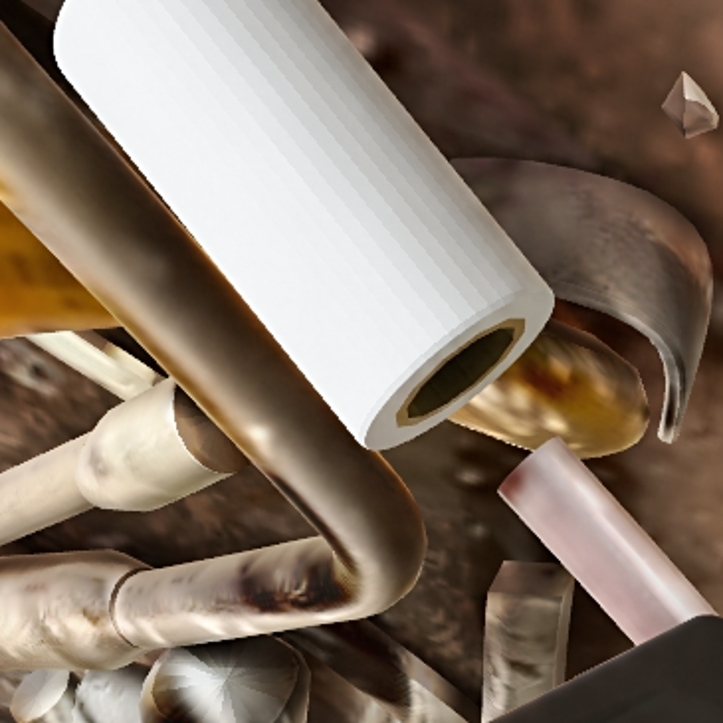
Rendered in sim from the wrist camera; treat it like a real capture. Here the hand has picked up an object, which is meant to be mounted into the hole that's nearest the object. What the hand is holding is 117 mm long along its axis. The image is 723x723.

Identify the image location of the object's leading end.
[527, 464]

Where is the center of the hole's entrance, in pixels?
[460, 373]

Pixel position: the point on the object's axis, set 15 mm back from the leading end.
[632, 581]

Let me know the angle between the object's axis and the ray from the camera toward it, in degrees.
82.1°

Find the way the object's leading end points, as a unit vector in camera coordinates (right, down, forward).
[-0.67, -0.74, 0.00]

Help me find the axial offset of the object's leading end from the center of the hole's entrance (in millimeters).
10 mm

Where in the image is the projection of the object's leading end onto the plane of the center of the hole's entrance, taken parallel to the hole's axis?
[462, 382]

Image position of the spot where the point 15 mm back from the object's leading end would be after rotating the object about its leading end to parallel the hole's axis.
[626, 586]

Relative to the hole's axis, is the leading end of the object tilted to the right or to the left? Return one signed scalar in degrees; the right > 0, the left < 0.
-3.1

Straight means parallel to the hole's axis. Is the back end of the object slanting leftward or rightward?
It slants rightward.

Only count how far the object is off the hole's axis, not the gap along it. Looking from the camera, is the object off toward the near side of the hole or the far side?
Far side

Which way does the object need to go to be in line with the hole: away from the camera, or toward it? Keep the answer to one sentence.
It needs to go toward the camera.

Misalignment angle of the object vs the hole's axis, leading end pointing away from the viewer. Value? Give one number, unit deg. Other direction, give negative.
-1.6

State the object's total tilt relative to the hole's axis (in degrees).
3.5°
